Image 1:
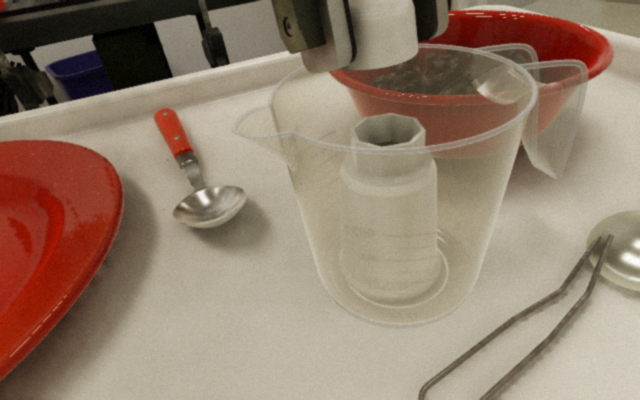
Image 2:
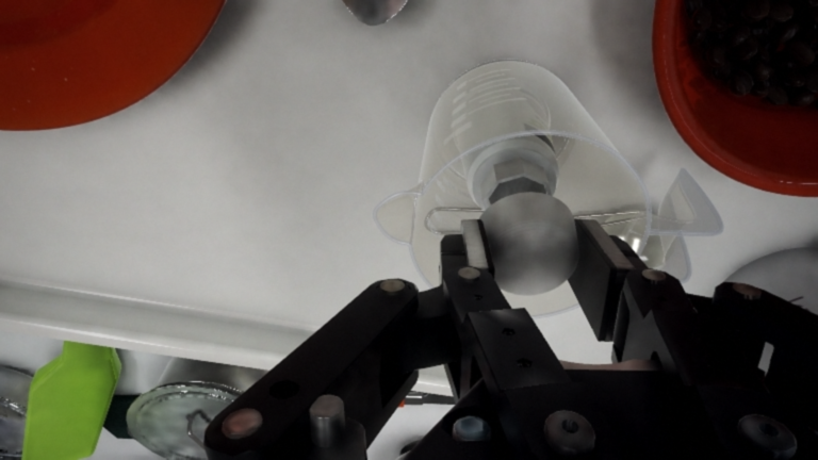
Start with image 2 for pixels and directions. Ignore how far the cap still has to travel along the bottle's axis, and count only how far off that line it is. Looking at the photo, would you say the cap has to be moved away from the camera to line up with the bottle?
Yes
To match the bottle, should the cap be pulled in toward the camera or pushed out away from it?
Pushed out
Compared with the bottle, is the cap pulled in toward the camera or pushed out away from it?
Pulled in
